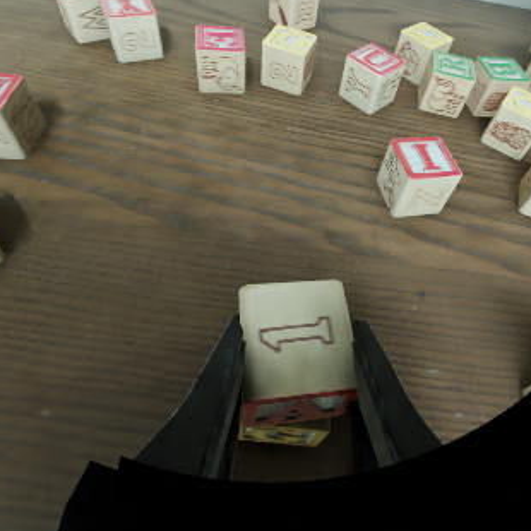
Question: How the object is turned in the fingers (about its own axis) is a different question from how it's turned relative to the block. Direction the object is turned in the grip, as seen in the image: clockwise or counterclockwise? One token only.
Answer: counterclockwise
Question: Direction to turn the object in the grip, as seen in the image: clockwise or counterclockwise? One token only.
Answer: clockwise
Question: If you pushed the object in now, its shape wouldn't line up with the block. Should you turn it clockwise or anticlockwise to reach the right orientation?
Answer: Turn it clockwise.
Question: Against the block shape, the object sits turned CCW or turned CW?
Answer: CCW
